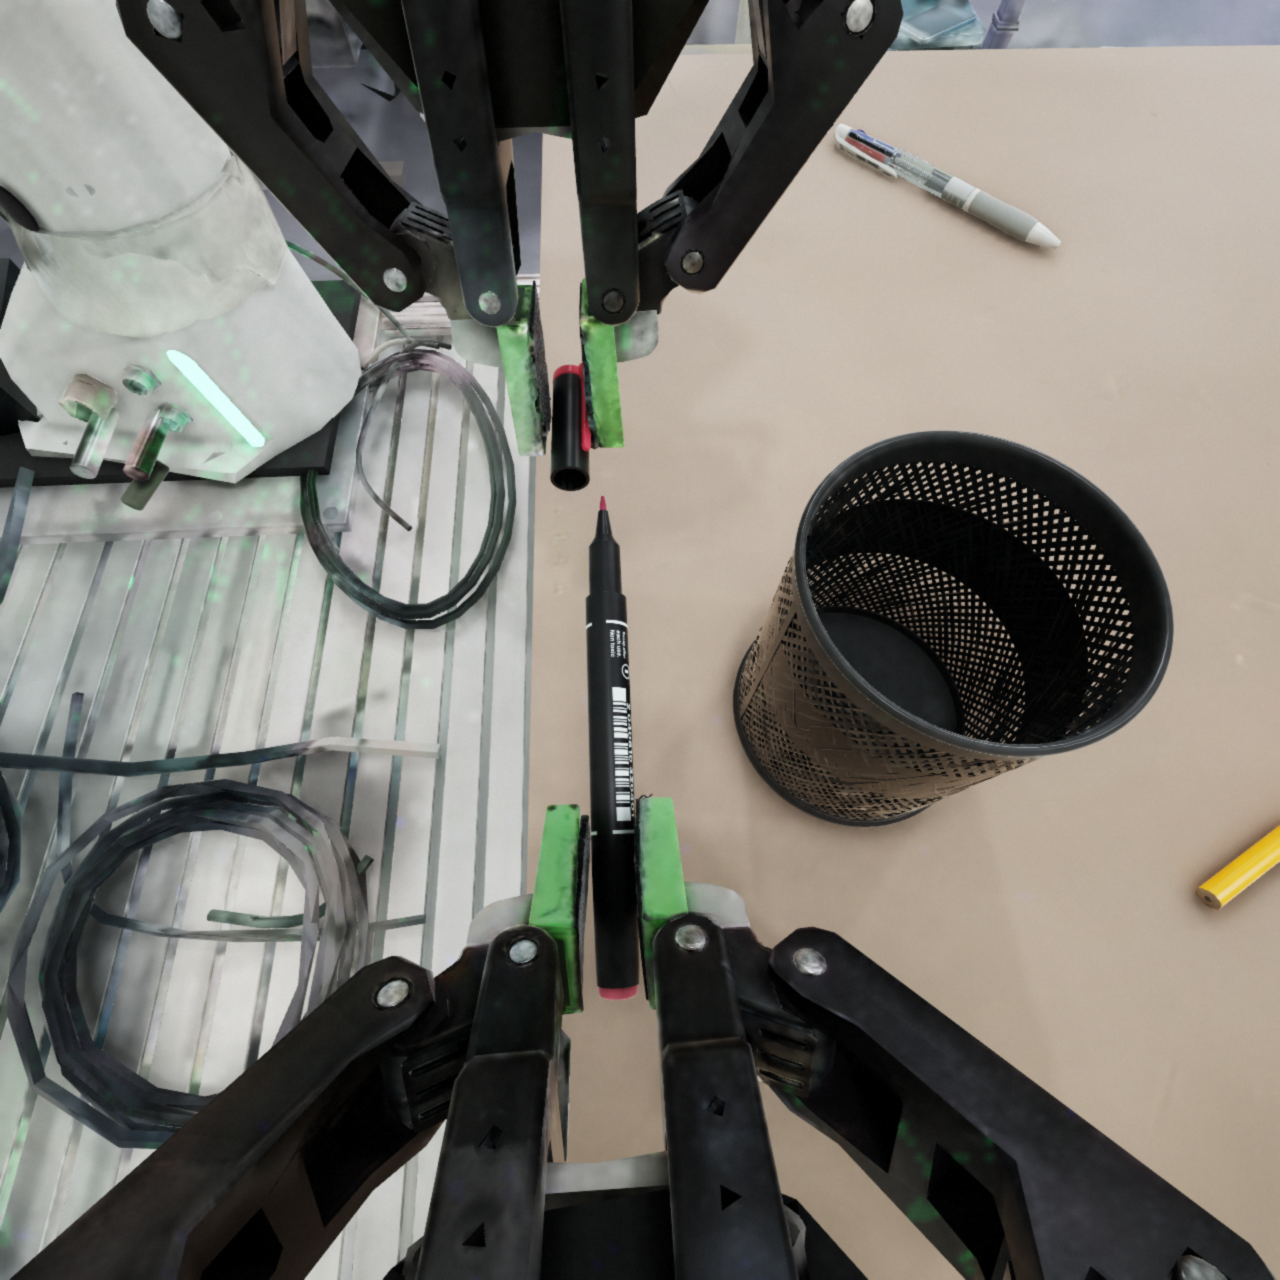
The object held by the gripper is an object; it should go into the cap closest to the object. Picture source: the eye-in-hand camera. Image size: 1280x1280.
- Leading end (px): (602, 496)
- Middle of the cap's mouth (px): (570, 479)
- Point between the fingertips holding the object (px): (613, 842)
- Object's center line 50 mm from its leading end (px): (608, 668)
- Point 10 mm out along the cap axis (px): (569, 509)
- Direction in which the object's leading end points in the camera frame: [-0.05, -0.95, 0.31]
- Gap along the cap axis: 0.0029 m
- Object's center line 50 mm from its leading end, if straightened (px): (606, 662)
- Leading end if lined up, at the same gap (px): (570, 487)
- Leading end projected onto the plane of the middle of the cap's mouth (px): (602, 487)
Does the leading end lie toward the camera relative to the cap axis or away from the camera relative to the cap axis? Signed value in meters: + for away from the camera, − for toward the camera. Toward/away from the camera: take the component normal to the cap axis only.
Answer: 0.0036
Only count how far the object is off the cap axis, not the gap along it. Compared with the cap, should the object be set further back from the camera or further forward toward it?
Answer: Further forward
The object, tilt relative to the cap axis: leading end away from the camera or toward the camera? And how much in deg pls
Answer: Toward, 6°
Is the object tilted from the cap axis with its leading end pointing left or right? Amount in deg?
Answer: Left, 1°
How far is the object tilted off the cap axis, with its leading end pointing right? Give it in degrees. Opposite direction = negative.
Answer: -1
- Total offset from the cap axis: 0.0096 m
